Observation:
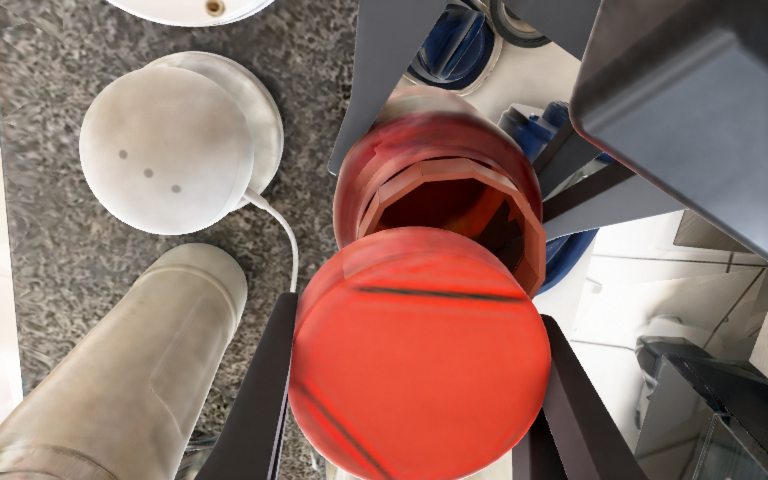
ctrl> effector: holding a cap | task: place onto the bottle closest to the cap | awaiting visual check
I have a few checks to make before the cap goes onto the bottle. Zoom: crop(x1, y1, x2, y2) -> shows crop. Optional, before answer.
crop(200, 50, 630, 480)
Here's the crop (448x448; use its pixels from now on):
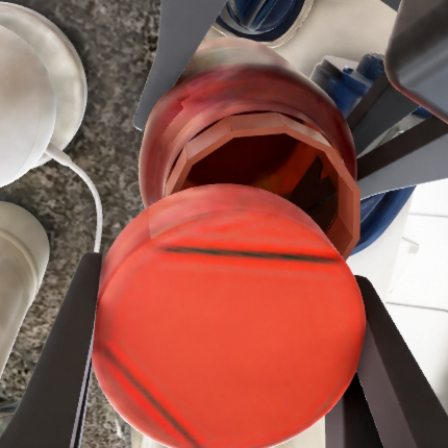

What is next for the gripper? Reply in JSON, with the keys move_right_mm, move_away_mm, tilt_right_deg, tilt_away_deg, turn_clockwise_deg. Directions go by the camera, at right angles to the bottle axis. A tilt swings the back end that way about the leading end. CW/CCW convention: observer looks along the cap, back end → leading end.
{"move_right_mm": 12.2, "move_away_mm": -7.4, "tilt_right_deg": -3, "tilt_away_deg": 1, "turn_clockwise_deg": 0}
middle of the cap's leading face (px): [219, 299]
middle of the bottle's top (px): [263, 223]
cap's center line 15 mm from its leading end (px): [229, 341]
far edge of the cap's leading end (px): [245, 398]
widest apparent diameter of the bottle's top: 198 px
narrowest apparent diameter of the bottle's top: 179 px
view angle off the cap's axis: 29 degrees
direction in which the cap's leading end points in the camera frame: [-0.08, -0.32, 0.94]
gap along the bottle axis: 13.4 mm
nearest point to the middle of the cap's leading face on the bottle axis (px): [273, 250]
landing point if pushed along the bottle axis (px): [214, 267]
